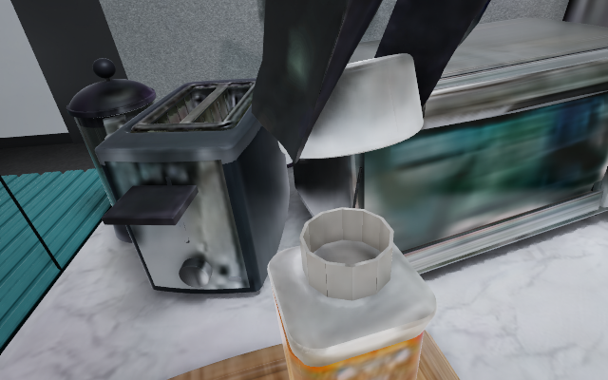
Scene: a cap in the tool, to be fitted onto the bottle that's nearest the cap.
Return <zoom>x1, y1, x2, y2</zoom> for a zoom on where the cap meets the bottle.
<zoom>230, 40, 570, 380</zoom>
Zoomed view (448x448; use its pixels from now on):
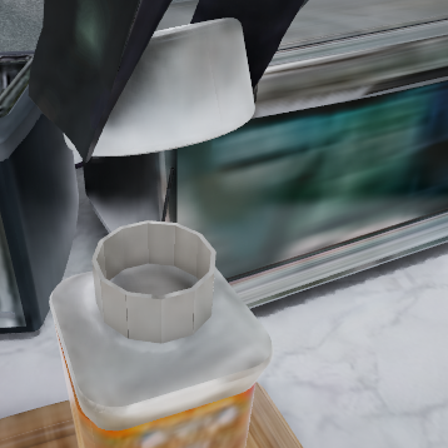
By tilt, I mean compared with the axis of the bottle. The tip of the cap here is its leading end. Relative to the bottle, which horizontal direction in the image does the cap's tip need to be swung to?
Left
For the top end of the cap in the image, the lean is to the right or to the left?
left
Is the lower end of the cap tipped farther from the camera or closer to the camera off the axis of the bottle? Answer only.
closer
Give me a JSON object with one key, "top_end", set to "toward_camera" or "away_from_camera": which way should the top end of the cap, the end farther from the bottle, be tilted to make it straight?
{"top_end": "toward_camera"}
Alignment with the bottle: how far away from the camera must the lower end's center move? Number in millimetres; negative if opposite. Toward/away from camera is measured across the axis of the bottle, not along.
12
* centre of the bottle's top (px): [153, 255]
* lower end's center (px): [158, 129]
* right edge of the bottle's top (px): [216, 255]
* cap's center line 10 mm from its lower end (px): [150, 85]
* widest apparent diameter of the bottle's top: 123 px
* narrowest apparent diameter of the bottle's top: 77 px
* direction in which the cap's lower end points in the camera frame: [0.20, 0.92, 0.32]
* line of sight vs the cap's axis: 77.8°
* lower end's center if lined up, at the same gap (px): [150, 110]
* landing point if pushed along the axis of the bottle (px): [159, 282]
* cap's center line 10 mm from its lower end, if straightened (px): [157, 86]
